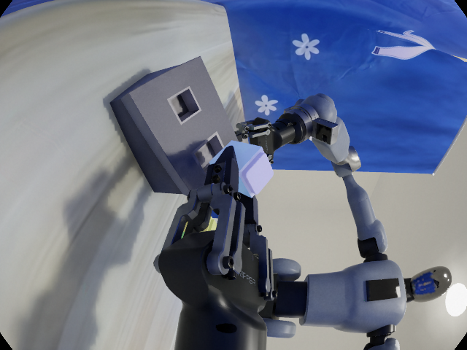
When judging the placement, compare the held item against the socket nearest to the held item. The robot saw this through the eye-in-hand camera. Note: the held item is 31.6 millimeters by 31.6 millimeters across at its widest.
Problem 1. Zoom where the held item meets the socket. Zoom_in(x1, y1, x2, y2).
zoom_in(160, 70, 280, 190)
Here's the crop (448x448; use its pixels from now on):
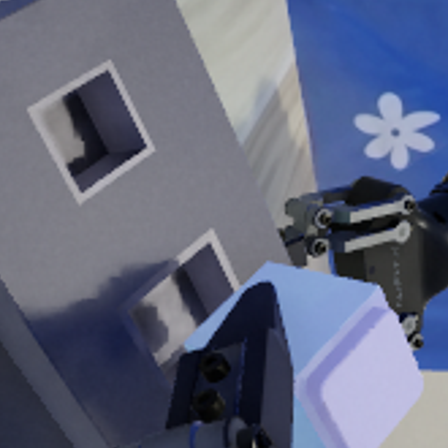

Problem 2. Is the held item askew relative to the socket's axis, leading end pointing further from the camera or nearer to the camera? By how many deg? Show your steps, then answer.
Leading end at [253, 345]
30 mm back along its center line: [335, 374]
If it were straight, that would be at [342, 362]
The difference has a component of 4.6 px nearer to the camera
At about 2.71 px/mm, that's 4.6 / 2.71 = 1.7 mm
Its rear end leans asin(1.7 / 30) = 3° that way, so its leading end points further from the camera
Answer: 3° further

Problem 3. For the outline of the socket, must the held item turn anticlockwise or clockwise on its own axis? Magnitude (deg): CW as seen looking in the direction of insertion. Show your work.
Across its leading end, its midline runs from [212, 387] to [292, 306]
Matched to the socket, that would run from [209, 383] to [294, 310]
So it's rolled about 5° anticlockwise
Answer: 5° clockwise

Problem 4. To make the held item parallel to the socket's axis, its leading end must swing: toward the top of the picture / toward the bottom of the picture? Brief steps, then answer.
Leading end at [253, 345]
30 mm back along its center line: [335, 374]
If it were straight, that would be at [342, 362]
The difference has a component of 12.6 px toward the bottom of the picture
At about 4.34 px/mm, that's 12.6 / 4.34 = 2.9 mm
Its rear end leans asin(2.9 / 30) = 6° that way, so its leading end points toward the top of the picture
Answer: Down

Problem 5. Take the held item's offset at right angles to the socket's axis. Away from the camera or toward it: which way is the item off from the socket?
away
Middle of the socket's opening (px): [195, 322]
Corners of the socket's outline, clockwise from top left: [127, 311], [209, 241], [254, 332], [181, 404]
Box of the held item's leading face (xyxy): [182, 260, 314, 428]
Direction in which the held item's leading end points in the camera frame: [-0.65, -0.26, 0.72]
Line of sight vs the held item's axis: 41°
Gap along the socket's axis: 22.6 mm
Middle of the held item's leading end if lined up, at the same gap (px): [250, 332]
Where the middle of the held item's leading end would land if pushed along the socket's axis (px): [198, 335]
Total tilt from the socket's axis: 6°
